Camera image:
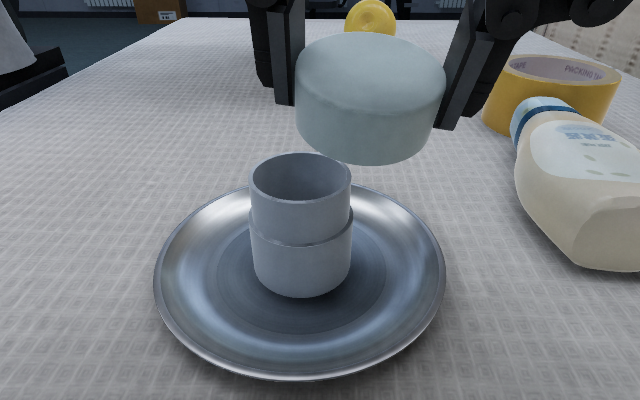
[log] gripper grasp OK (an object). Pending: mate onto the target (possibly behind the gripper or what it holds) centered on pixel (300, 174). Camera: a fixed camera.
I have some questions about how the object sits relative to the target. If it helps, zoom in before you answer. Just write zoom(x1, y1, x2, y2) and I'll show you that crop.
zoom(240, 0, 600, 360)
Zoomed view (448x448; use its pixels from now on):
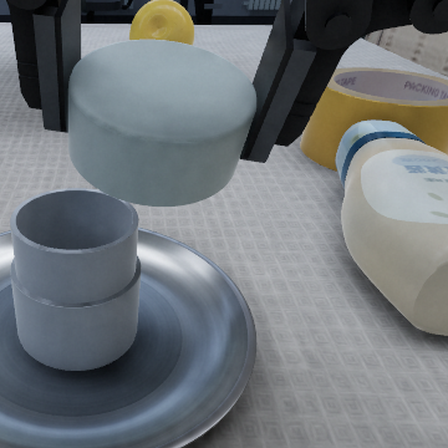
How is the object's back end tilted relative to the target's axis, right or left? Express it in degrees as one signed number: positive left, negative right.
-3
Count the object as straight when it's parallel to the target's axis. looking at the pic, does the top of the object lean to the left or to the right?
right
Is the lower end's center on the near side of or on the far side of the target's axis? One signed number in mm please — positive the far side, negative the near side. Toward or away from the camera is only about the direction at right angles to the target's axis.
-6
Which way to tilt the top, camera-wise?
Away from the camera.
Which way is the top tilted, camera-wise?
Toward the camera.
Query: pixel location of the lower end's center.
(152, 148)
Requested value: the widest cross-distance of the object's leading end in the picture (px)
169 px
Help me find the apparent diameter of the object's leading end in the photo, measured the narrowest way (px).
104 px
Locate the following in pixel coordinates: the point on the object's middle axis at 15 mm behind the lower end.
(159, 105)
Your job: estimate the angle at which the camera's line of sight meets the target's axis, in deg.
60 deg
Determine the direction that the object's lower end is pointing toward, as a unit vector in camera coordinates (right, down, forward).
[-0.05, 0.65, 0.76]
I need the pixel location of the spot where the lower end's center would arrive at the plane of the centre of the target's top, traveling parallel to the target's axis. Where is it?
(146, 226)
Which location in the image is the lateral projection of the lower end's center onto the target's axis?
(72, 140)
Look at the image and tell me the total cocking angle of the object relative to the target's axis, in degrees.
16 deg
